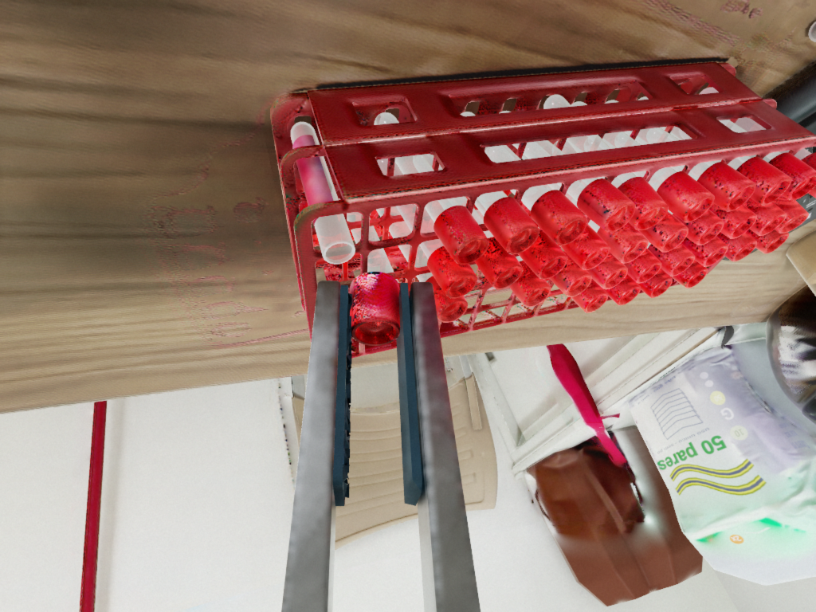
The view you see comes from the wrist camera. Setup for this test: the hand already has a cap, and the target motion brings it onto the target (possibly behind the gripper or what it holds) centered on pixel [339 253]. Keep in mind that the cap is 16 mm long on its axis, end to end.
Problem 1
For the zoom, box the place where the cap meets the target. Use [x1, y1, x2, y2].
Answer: [240, 160, 460, 380]
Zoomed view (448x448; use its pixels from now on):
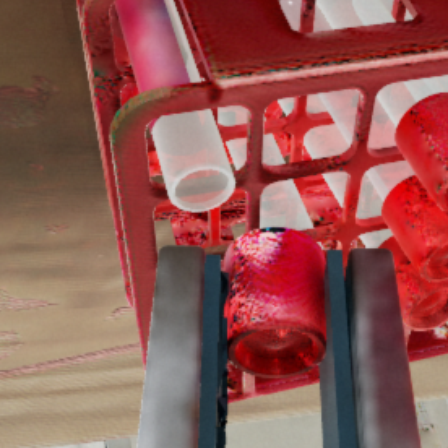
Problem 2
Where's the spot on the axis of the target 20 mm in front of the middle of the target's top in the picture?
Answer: [230, 283]
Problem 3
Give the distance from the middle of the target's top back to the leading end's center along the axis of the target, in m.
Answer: 0.0243
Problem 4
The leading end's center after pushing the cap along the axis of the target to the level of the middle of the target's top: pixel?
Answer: [234, 141]
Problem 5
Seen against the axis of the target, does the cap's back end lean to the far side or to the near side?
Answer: near side
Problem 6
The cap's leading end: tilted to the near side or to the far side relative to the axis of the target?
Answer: far side
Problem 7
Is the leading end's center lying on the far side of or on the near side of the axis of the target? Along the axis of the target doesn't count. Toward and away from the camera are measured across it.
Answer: near side
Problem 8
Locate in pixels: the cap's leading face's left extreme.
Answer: [225, 264]
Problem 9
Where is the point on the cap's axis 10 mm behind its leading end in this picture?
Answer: [275, 314]
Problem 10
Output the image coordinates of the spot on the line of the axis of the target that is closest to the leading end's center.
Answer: [237, 305]
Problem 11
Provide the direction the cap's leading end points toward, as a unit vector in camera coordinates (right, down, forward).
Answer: [-0.06, -0.80, 0.60]
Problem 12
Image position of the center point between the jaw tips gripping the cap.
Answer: [275, 292]
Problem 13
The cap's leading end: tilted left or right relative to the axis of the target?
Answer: right
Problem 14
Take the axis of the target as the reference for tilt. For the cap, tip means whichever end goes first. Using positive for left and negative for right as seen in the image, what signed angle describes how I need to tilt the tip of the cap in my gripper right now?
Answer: 14°
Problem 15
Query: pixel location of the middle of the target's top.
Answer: [202, 189]
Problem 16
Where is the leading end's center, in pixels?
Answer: [274, 258]
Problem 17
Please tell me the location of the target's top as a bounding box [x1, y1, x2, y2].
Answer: [168, 165, 236, 213]
